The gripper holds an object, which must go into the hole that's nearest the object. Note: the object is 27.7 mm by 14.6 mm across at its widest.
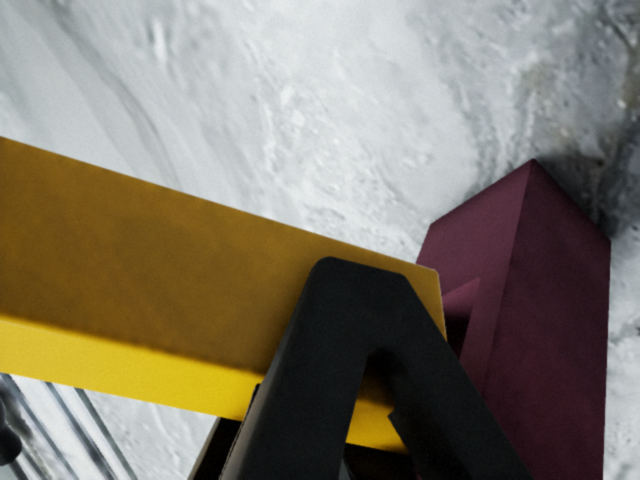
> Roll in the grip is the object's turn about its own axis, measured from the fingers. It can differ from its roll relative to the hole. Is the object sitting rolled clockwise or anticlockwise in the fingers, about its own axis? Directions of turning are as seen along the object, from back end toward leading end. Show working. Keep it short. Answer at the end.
Across its leading end, its midline runs from [418, 291] to [433, 440]
Square in the fingers, that would run from [419, 290] to [432, 441]
So it's rolled about 2° anticlockwise
Answer: anticlockwise

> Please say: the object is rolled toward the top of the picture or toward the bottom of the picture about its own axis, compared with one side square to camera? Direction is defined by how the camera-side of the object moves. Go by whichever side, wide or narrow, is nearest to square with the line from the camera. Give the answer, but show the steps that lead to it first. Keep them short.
Across its leading end, its midline runs from [418, 291] to [433, 440]
Square to the camera, that would run from [444, 278] to [405, 444]
So it's rolled about 35° toward the top of the picture
Answer: up

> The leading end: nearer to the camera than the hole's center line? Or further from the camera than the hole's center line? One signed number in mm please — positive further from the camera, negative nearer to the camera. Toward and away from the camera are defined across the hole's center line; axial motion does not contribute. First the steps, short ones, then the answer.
Leading end at [425, 359], hole at [429, 347]
Gap along the axis ≈ 8.5 mm
Pushed straight in, it lands at [460, 392]
Its miss has a component of 52.5 px nearer to the camera
Scale that way ≈ 2.58 px/mm
Offset = 52.5 / 2.58 = 20.3 mm
Answer: -20.3

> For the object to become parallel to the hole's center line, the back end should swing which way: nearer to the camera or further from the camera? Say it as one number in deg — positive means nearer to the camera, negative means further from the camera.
-8
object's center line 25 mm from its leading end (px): [284, 323]
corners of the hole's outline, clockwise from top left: [414, 311], [481, 275], [449, 395], [373, 425]
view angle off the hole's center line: 65°
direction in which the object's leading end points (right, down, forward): [0.91, 0.28, 0.31]
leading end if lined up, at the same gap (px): [400, 319]
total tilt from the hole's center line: 26°
